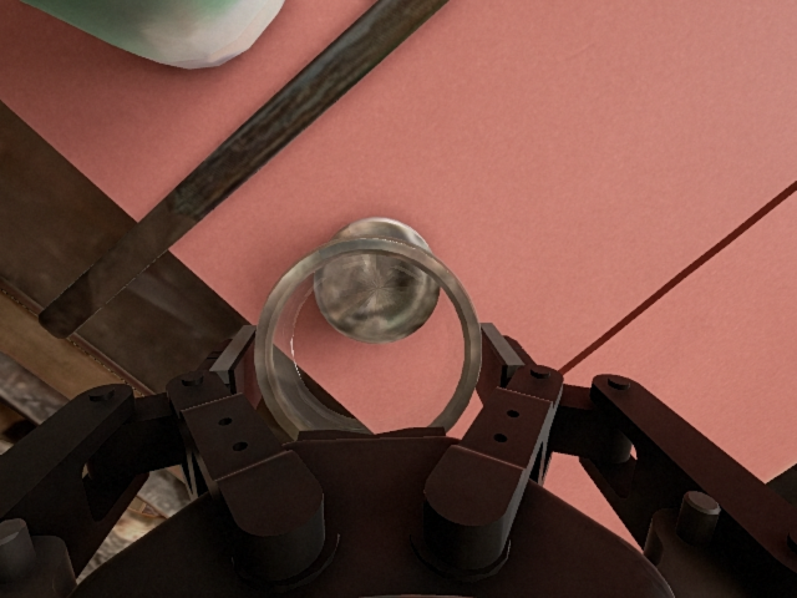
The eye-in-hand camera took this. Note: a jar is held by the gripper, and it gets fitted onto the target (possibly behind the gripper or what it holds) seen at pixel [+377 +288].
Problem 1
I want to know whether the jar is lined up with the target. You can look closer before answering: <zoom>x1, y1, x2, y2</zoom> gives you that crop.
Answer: <zoom>190, 218, 570, 598</zoom>
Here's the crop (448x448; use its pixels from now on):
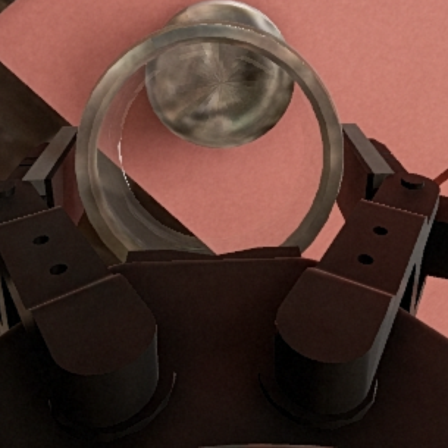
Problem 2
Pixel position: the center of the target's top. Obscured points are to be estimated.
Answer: (220, 82)
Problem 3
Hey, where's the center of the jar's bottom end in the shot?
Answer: (213, 145)
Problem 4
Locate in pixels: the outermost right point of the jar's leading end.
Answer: (308, 145)
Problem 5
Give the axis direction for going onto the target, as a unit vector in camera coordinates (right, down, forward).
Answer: [-0.05, -0.30, 0.95]
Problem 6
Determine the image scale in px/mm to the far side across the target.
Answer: 2.1
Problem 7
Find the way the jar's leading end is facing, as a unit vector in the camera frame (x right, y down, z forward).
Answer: [-0.06, 0.06, 1.00]
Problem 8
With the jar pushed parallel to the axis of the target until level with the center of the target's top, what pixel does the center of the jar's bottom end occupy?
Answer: (214, 106)
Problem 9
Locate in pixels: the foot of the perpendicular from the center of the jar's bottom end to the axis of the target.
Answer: (220, 117)
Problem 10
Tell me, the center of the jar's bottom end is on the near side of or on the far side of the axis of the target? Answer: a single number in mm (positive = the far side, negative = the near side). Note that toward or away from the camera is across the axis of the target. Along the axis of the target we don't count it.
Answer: 11.3
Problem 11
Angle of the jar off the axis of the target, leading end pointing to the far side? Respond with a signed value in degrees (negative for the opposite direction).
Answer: 21.2
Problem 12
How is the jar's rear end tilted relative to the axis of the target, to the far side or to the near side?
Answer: near side
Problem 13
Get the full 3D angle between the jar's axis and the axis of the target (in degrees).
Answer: 21.2
